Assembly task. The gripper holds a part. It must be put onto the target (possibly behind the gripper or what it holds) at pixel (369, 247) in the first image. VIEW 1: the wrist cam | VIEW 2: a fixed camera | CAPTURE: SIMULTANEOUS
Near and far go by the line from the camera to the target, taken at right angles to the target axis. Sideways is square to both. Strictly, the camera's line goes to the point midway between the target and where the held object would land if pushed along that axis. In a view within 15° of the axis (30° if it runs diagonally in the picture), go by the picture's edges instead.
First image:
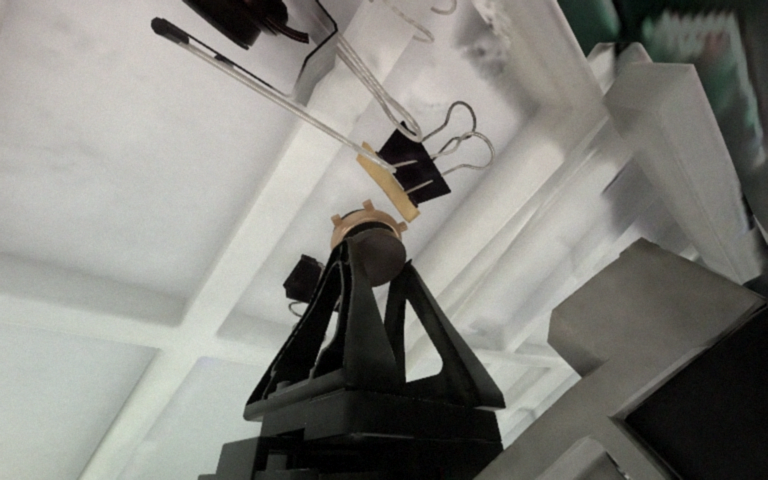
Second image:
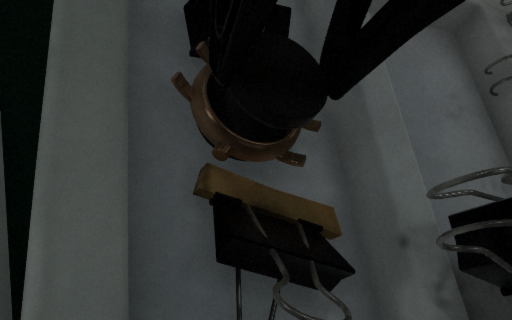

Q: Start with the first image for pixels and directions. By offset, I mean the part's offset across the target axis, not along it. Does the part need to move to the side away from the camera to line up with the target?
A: Yes
